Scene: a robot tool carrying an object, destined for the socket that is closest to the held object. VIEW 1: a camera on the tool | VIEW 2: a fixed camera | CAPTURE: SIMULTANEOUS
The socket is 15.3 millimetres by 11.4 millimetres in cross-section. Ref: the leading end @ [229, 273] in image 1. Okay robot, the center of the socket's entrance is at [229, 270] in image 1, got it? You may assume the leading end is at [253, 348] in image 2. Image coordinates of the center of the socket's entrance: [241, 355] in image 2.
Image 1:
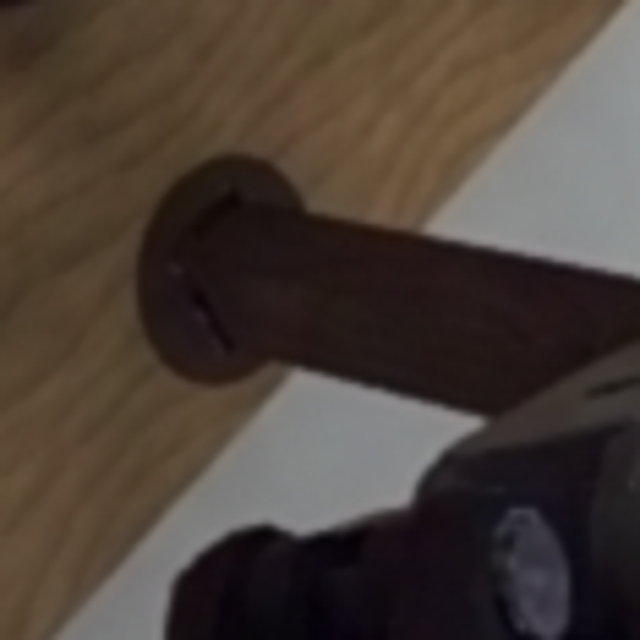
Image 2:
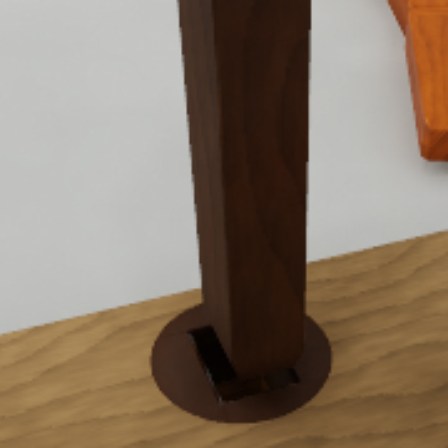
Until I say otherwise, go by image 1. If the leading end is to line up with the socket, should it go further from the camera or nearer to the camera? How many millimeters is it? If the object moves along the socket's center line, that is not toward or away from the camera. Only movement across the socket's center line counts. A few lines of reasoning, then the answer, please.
Image 1: leading end at [229, 273], socket at [229, 270]
Image 2: leading end at [253, 348], socket at [241, 355]
Let g be the gap along the axis, d the offset away from image 1's camera, and s the offset downward in image 1
s ≈ 0.4 mm
In image 1 it looks 0.1 mm out along the axis: 0.66 g + 0.75 d = 0.1
In image 2 it looks 1.8 mm across the axis (right is positive): -0.85 d + 0.53 s = 1.8
Solving: g = 2.3 mm, d = -1.9 mm
=> Further, 1.9 mm
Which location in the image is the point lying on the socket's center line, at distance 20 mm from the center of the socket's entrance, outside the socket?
[344, 292]
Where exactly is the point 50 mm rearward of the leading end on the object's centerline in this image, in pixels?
[554, 349]
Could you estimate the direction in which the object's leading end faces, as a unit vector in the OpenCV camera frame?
[-0.75, -0.10, 0.65]
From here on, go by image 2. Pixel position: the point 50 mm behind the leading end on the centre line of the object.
[242, 24]
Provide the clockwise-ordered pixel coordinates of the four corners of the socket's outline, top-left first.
[189, 331], [260, 314], [296, 380], [220, 401]
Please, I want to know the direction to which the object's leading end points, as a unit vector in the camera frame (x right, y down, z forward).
[-0.04, 0.70, 0.71]
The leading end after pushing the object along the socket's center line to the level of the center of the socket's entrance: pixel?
[253, 358]
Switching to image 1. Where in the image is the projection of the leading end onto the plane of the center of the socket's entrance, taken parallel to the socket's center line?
[216, 270]
